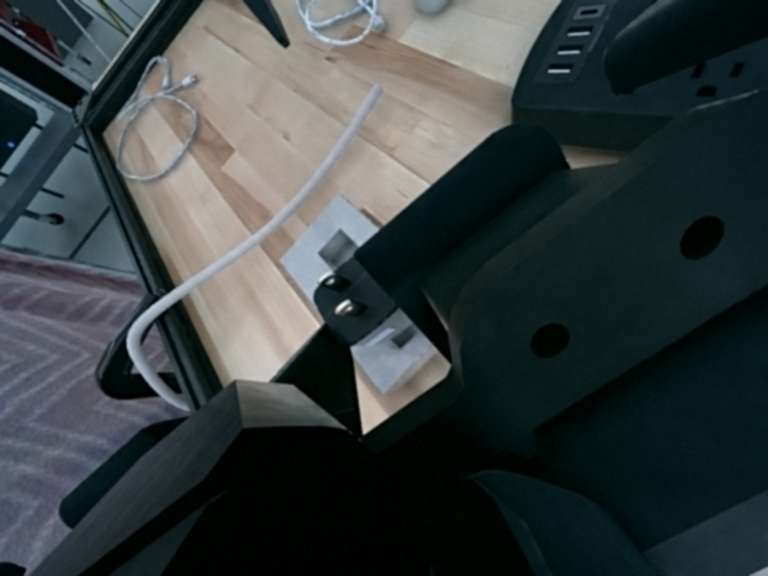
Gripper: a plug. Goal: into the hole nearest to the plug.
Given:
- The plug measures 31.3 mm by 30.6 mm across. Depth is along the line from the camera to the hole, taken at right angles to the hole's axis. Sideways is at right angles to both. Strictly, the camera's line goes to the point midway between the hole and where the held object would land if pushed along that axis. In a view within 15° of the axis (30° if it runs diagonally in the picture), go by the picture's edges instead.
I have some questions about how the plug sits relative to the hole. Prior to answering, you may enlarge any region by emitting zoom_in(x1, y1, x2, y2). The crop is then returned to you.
zoom_in(310, 210, 480, 380)
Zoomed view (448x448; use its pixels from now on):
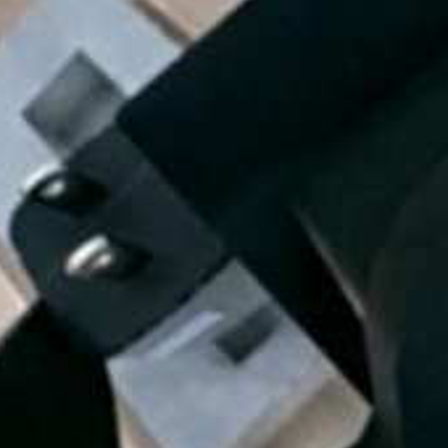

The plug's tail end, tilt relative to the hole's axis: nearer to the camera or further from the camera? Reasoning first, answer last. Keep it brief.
Leading end at [197, 260]
50 mm back along its center line: [74, 220]
If it were straight, that would be at [66, 202]
The difference has a component of 14.4 px nearer to the camera
At about 6.25 px/mm, that's 14.4 / 6.25 = 2.3 mm
Its tail end leans asin(2.3 / 50) = 3° that way, so its leading end points further from the camera
Answer: Nearer

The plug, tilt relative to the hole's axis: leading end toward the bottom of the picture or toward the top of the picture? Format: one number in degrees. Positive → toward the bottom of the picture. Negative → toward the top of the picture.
-2

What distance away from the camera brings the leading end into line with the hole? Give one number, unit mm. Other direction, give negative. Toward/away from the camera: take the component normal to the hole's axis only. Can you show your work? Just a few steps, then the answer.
Leading end at [197, 260], hole at [228, 270]
Gap along the axis ≈ 13.0 mm
Pushed straight in, it lands at [218, 269]
Its miss has a component of 9.4 px further from the camera
Scale that way ≈ 4.34 px/mm
Offset = 9.4 / 4.34 = 2.2 mm
Answer: -2.2

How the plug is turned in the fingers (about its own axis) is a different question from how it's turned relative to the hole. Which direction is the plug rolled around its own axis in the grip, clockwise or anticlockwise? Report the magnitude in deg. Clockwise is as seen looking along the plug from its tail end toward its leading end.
0°

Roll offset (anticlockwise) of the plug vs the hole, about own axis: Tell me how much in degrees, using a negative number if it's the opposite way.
-8

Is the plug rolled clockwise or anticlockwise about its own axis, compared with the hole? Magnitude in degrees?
8° clockwise

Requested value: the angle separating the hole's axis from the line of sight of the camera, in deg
20

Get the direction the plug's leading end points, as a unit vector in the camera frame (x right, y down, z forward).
[0.33, 0.18, 0.93]

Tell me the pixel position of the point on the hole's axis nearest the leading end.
[207, 261]

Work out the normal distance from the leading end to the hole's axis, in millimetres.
2.3
